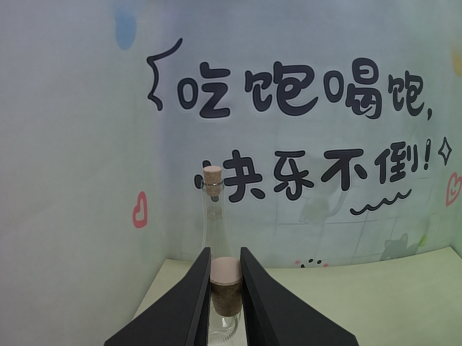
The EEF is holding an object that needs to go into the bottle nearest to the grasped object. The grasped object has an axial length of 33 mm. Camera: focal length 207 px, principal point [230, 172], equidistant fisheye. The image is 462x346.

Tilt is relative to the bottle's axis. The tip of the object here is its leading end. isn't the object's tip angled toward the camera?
yes
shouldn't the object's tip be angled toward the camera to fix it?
no
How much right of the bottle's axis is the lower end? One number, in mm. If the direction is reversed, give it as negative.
10
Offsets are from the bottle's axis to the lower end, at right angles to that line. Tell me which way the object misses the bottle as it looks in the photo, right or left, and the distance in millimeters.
Right, 10 millimeters
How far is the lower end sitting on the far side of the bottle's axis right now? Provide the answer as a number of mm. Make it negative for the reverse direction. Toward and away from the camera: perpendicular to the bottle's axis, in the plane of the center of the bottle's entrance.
4
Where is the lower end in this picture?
[228, 307]
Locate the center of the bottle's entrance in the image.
[211, 314]
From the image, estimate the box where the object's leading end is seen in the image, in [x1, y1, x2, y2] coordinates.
[214, 297, 242, 317]
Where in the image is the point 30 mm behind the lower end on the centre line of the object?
[226, 273]
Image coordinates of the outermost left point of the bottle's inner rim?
[193, 315]
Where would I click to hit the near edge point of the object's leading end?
[229, 317]
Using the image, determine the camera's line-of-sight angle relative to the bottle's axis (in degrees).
32°
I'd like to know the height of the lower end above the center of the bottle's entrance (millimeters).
1 mm
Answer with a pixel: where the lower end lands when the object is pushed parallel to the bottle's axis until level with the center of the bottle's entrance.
[228, 308]
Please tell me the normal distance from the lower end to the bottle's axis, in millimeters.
11 mm
